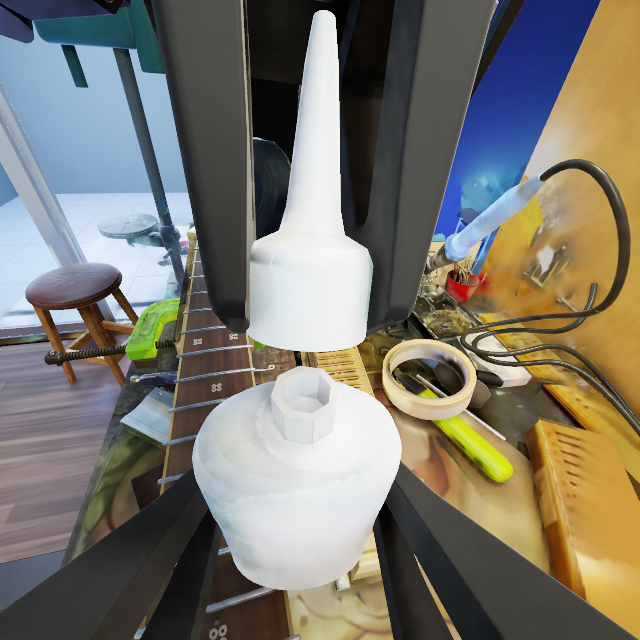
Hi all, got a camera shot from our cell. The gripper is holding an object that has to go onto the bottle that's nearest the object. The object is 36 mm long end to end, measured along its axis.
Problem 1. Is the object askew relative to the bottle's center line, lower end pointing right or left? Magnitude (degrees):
left, 1°

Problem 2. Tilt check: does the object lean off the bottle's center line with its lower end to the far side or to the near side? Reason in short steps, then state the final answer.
If it were straight, the object would be seen about 49° from end-on
It's seen about 72° from end-on
Its rear end leans 72 - 49 = 23° to the far side, so its lower end points to the near side
=> near side

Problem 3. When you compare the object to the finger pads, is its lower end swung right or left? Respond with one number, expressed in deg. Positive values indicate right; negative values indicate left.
0

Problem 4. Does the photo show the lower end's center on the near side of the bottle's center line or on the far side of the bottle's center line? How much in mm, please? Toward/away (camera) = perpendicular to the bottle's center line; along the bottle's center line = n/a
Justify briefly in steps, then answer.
Lower end at x=306, y=329, bottle at x=305, y=390
Gap along the axis ≈ 16.8 mm
Pushed straight on, it lands at x=303, y=402
Its miss has a component of 11.3 px to the near side
Scale that way ≈ 4.66 px/mm
Offset = 11.3 / 4.66 = 2.4 mm
=> near side, 2.4 mm

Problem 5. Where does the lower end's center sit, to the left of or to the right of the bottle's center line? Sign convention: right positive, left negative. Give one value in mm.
-0.2

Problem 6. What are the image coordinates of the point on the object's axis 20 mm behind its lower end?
x=315, y=172

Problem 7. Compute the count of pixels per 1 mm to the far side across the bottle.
4.5

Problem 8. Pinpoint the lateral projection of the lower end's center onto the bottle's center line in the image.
x=308, y=318
